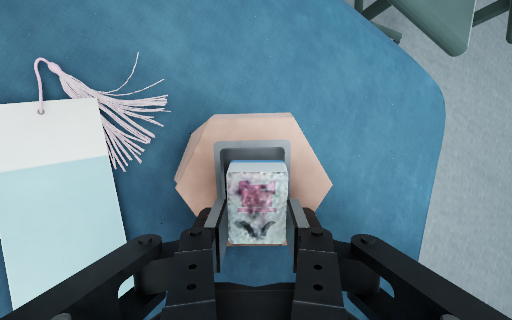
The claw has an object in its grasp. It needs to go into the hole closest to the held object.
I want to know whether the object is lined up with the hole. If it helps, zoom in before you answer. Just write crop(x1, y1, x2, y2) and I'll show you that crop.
crop(170, 90, 350, 270)
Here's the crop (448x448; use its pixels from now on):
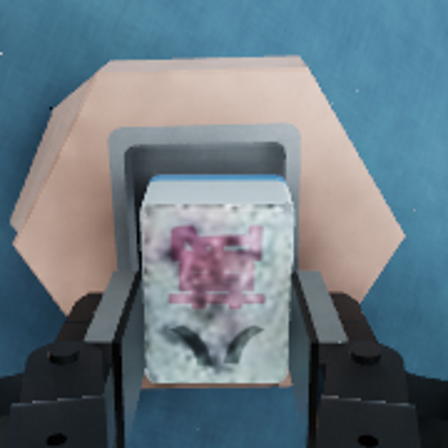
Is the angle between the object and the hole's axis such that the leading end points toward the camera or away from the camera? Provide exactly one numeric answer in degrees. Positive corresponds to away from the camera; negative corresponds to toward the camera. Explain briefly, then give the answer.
If it were straight, the object would be seen about 24° from end-on
It's seen about 23° from end-on
Its back end leans 24 - 23 = 1° toward the camera, so its leading end points away from the camera
=> 1
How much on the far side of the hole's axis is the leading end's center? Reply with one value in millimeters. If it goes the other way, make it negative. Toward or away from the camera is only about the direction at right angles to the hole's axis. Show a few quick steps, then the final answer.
Leading end at [217, 258], hole at [207, 241]
Gap along the axis ≈ 0.3 mm
Pushed straight in, it lands at [217, 258]
Its miss has a component of 16.8 px away from the camera
Scale that way ≈ 3.78 px/mm
Offset = 16.8 / 3.78 = 4.4 mm
=> 4.4
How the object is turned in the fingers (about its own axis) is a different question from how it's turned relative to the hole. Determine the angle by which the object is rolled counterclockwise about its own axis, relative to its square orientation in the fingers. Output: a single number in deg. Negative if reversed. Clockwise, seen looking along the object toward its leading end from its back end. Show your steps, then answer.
Across its leading end, its midline runs from [151, 258] to [283, 259]
Square in the fingers, that would run from [151, 258] to [283, 258]
So it's rolled about 0°
=> 0
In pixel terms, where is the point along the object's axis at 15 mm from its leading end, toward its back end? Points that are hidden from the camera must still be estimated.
[217, 285]
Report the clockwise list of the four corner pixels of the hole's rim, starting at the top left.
[122, 145], [285, 141], [285, 329], [135, 332]
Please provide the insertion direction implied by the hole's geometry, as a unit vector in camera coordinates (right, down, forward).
[0.02, -0.29, 0.96]
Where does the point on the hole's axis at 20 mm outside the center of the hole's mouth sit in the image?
[205, 276]
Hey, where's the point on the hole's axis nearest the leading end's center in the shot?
[207, 241]
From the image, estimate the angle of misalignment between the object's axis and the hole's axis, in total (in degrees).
1
